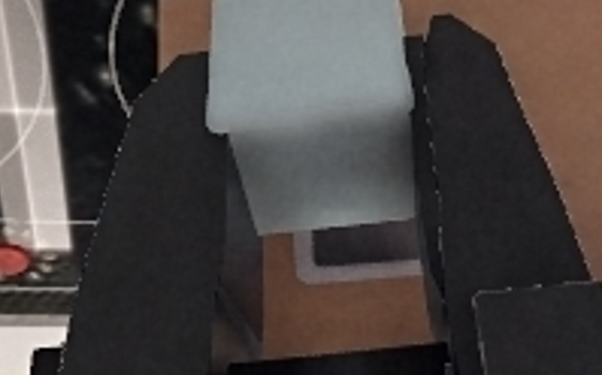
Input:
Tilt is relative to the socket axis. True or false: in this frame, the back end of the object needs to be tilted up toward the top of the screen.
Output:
False
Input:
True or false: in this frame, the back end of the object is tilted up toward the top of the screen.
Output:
True
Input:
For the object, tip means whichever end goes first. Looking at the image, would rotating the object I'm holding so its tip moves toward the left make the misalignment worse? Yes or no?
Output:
No
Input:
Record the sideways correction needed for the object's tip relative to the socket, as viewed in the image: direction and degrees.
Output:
Left, 5°
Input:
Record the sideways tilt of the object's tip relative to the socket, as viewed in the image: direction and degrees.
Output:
Right, 5°
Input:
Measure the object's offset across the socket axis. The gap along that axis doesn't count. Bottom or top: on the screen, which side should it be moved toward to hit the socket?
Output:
top
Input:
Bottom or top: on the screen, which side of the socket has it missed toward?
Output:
bottom
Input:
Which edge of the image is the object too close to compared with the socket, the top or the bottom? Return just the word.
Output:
bottom
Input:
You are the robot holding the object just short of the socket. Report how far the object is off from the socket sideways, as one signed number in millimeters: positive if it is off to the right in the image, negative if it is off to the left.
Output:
-9.1 mm
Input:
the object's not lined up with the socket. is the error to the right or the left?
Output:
to the left
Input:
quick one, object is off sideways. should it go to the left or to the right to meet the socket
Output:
to the right
